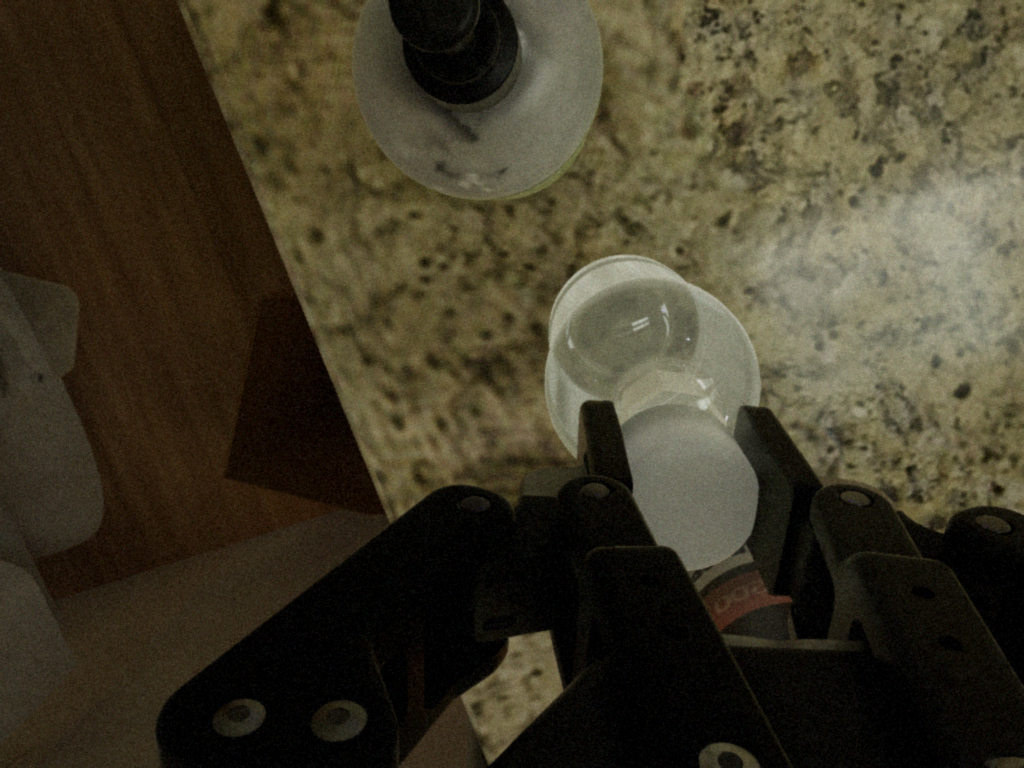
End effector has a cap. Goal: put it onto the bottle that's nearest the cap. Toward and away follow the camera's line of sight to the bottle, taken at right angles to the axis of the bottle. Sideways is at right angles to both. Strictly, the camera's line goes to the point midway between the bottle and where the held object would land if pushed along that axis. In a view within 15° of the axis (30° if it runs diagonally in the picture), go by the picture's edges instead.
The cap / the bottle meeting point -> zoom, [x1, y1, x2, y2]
[540, 330, 750, 540]
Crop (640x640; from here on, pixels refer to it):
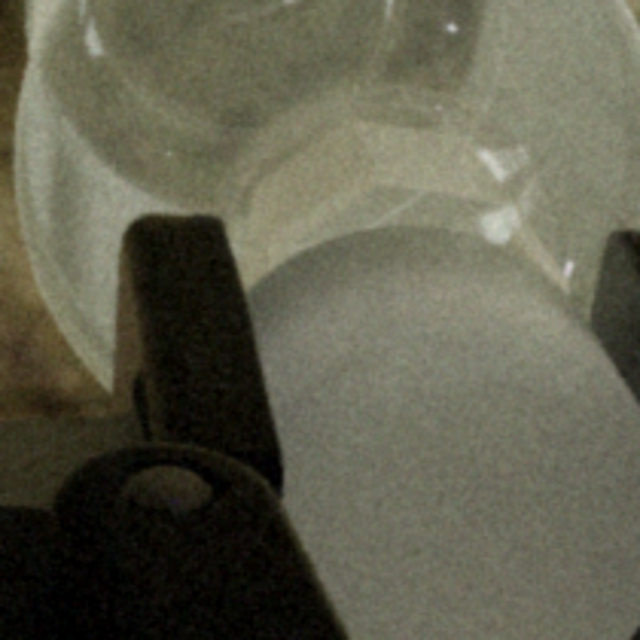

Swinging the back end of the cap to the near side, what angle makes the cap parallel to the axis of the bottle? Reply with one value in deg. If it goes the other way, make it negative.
5

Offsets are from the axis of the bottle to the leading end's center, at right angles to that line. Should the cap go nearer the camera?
Yes

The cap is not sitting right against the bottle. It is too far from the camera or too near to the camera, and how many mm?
Too far from the camera, by 2.3 mm.

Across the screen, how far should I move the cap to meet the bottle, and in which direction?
3.8 mm to the right

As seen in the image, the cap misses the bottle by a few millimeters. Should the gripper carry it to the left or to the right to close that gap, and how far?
To the right, 3.8 mm

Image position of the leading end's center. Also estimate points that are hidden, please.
(396, 422)

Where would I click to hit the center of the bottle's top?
(409, 319)

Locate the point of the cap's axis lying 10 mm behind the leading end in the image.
(423, 483)

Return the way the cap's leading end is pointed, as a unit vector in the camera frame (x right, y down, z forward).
[0.02, -0.30, 0.96]

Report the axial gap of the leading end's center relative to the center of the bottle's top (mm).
12.6

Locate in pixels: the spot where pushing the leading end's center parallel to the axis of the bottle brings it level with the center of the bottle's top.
(373, 366)

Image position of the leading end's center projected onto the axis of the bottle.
(435, 371)

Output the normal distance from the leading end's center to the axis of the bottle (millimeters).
4.4
